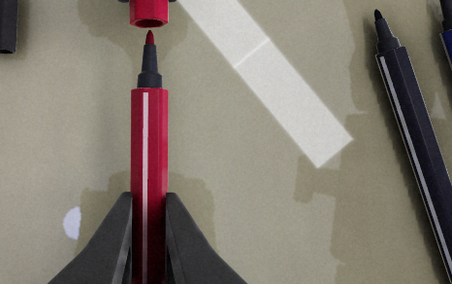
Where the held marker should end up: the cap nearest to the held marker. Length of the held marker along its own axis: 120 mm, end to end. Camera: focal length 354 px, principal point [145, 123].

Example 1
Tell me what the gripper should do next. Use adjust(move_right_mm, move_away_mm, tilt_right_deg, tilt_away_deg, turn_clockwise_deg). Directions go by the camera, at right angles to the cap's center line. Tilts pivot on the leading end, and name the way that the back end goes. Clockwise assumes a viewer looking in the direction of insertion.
adjust(-0.3, 0.4, 1, 1, 0)
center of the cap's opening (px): [148, 23]
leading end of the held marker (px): [149, 29]
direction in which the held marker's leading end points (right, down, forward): [0.01, -1.00, 0.01]
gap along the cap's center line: 2.0 mm
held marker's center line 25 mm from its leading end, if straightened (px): [150, 114]
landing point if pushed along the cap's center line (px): [149, 23]
